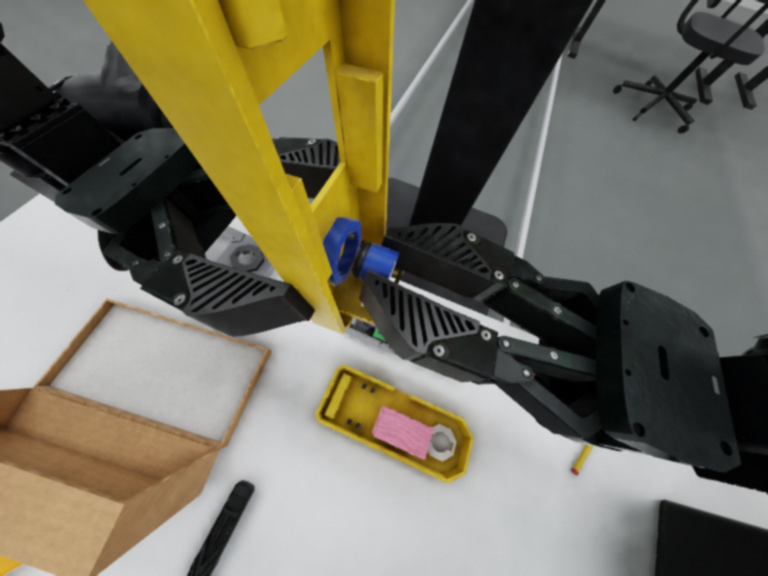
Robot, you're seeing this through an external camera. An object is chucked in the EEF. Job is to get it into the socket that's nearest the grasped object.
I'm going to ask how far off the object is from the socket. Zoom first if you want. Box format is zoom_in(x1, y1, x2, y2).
zoom_in(310, 200, 410, 300)
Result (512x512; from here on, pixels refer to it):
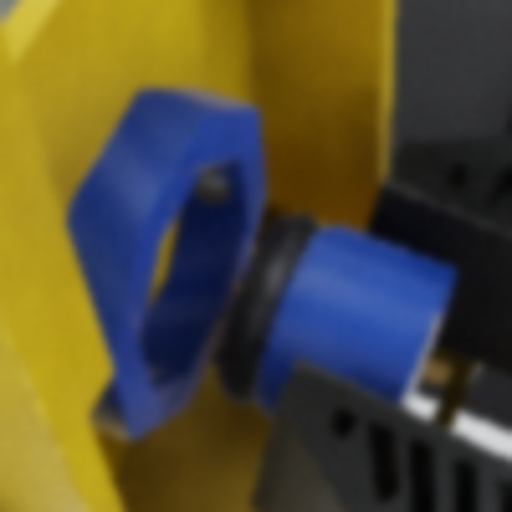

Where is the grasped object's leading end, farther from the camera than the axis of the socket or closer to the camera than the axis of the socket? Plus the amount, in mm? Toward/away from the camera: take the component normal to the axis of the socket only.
0.0 mm

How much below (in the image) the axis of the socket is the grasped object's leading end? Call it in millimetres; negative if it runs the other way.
0.7

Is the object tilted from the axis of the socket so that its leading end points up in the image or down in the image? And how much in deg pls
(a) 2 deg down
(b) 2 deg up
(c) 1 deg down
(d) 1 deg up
b

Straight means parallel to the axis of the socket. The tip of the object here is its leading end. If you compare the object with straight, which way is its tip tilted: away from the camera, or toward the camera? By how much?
Toward the camera, 5 degrees

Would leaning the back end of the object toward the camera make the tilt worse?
No

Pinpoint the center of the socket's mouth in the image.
(196, 275)

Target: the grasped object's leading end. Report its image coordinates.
(251, 301)

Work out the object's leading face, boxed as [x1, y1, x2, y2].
[212, 208, 288, 391]

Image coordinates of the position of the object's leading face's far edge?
(267, 306)

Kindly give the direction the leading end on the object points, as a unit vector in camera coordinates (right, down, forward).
[-0.93, -0.36, 0.05]

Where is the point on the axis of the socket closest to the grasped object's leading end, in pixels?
(253, 295)

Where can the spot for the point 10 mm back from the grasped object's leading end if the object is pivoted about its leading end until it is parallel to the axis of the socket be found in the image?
(337, 330)

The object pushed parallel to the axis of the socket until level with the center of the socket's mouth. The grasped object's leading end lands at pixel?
(194, 282)
